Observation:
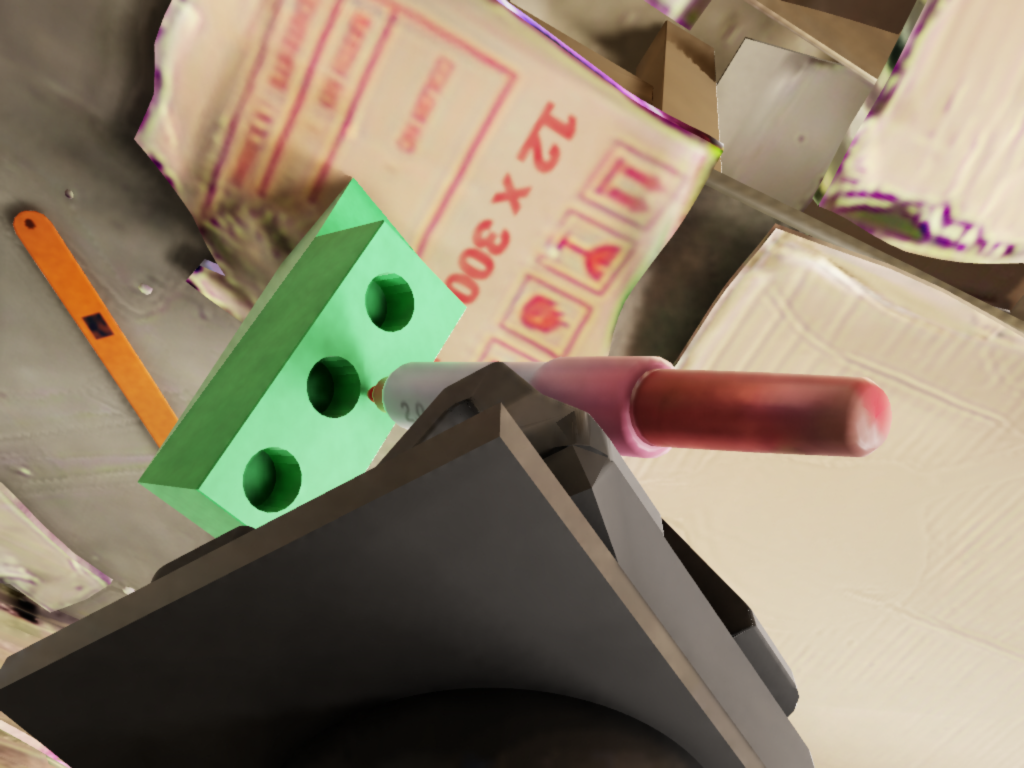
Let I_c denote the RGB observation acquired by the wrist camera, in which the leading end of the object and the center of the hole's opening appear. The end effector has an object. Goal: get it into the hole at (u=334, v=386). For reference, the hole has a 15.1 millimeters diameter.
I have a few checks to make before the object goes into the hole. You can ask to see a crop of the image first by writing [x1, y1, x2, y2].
[260, 310, 450, 500]
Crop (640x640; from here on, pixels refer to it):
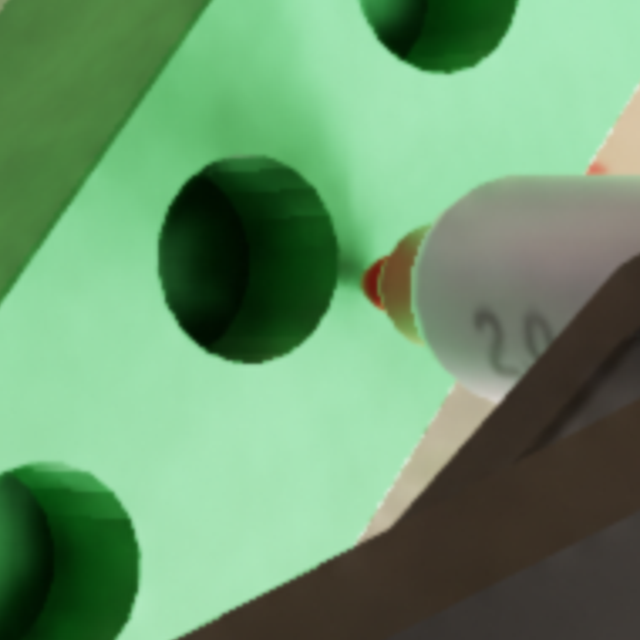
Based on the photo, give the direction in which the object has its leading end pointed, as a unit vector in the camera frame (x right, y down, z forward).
[-0.62, -0.02, 0.78]
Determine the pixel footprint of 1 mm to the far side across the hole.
12.0
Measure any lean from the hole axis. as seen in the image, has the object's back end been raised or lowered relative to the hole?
it's been lowered.
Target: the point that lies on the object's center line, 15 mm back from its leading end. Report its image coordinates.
(480, 288)
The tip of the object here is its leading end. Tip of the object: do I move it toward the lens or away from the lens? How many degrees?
Toward the lens, 3°
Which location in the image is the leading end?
(371, 282)
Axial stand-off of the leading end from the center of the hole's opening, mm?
0.9 mm
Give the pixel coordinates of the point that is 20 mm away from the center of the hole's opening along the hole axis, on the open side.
(406, 253)
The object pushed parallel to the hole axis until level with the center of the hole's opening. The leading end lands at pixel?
(364, 283)
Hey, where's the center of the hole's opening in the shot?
(250, 259)
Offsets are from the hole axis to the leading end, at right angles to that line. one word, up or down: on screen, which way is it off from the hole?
down
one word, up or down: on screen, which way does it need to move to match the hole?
up
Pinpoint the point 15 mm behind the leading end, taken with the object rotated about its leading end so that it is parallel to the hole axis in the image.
(490, 279)
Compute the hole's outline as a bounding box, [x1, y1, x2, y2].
[157, 154, 338, 363]
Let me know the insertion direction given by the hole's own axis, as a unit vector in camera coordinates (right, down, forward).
[-0.66, 0.02, 0.75]
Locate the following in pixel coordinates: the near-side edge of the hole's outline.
(156, 261)
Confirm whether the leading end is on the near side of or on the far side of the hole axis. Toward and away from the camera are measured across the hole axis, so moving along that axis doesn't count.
Far side
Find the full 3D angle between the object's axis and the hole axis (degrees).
4 degrees
